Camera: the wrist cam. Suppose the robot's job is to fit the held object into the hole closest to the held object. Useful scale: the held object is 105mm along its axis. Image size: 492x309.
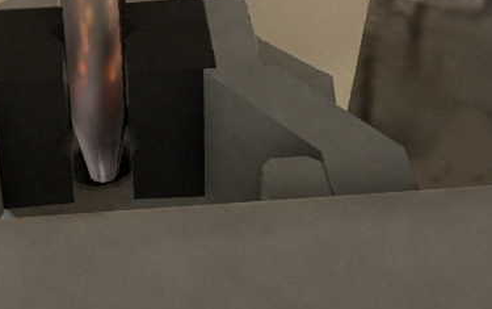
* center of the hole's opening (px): (101, 163)
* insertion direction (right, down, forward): [0.20, 0.82, 0.54]
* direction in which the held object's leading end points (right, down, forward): [0.05, 0.88, 0.47]
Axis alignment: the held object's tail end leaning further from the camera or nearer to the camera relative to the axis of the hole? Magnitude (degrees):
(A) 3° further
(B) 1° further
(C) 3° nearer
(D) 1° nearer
A
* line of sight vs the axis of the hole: 54°
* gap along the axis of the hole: 5.4 mm
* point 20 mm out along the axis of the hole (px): (68, 40)
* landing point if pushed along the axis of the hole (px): (113, 207)
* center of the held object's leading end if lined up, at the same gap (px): (93, 131)
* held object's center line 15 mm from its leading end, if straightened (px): (77, 77)
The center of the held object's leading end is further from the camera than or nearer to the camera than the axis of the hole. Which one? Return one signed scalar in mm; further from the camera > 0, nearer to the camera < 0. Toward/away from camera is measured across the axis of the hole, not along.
-9.7
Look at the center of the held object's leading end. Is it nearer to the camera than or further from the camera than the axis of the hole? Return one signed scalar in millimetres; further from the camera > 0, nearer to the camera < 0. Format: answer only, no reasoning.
-9.7
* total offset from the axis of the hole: 9.7 mm
